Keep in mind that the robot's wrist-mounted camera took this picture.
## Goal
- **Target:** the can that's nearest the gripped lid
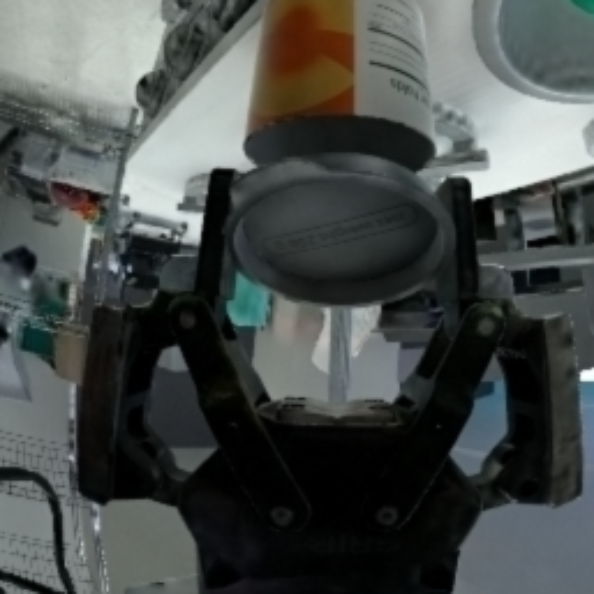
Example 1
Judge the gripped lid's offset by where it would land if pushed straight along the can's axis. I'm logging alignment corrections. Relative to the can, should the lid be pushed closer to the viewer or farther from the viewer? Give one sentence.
It should be pushed farther from the viewer.
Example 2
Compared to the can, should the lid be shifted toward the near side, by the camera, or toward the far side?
Toward the far side, 8.4 mm.
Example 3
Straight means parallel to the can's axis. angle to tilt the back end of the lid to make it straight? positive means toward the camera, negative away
-27.3°
